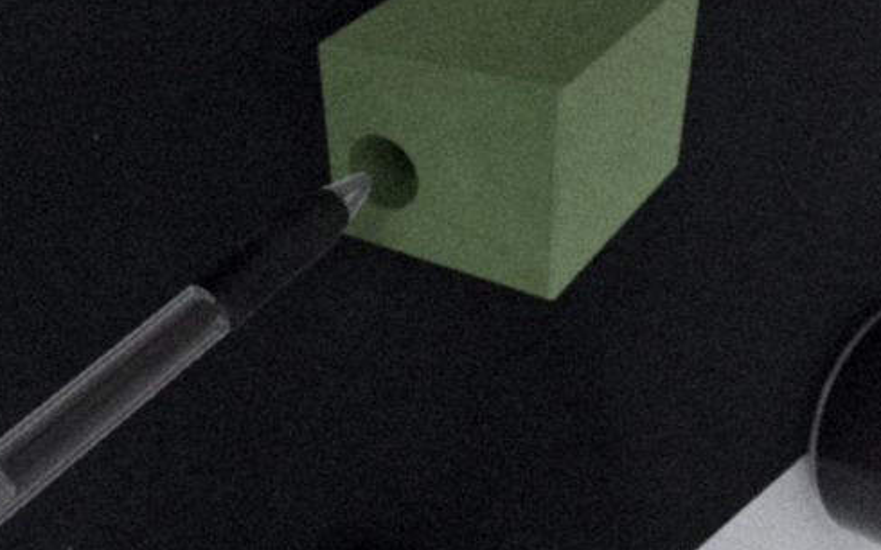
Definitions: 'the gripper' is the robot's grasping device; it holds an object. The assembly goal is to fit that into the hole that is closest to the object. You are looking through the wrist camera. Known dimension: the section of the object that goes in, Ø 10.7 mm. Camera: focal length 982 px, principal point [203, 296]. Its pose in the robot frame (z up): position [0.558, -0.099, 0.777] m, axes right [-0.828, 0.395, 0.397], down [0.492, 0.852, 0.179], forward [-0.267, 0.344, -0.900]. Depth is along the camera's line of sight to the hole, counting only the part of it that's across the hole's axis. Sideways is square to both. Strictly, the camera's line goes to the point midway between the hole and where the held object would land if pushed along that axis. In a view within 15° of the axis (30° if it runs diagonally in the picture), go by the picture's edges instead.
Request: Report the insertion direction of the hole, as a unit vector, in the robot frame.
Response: [-0.95, 0.00, -0.30]
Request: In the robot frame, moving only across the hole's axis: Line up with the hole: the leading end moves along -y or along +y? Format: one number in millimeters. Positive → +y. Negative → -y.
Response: 2.2
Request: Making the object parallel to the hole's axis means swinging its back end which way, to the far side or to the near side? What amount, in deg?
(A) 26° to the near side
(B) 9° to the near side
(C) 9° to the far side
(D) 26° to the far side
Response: B
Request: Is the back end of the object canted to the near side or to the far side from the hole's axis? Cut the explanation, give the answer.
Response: Far side
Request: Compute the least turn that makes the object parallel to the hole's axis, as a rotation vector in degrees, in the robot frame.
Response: [1, -8, -4]
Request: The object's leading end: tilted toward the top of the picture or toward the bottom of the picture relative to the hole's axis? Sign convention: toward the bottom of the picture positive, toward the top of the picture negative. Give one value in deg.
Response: -1
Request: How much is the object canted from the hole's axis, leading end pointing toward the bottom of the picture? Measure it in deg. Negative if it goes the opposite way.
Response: -1
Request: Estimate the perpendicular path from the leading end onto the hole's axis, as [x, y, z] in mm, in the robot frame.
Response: [0.8, 2.2, -2.6]
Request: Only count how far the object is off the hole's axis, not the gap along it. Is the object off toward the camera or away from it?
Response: toward
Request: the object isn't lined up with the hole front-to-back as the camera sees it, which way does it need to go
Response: back, away from the camera
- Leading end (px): [365, 180]
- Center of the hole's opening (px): [382, 172]
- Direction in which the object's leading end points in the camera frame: [0.72, -0.58, 0.39]
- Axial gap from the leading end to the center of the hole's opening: 7.8 mm
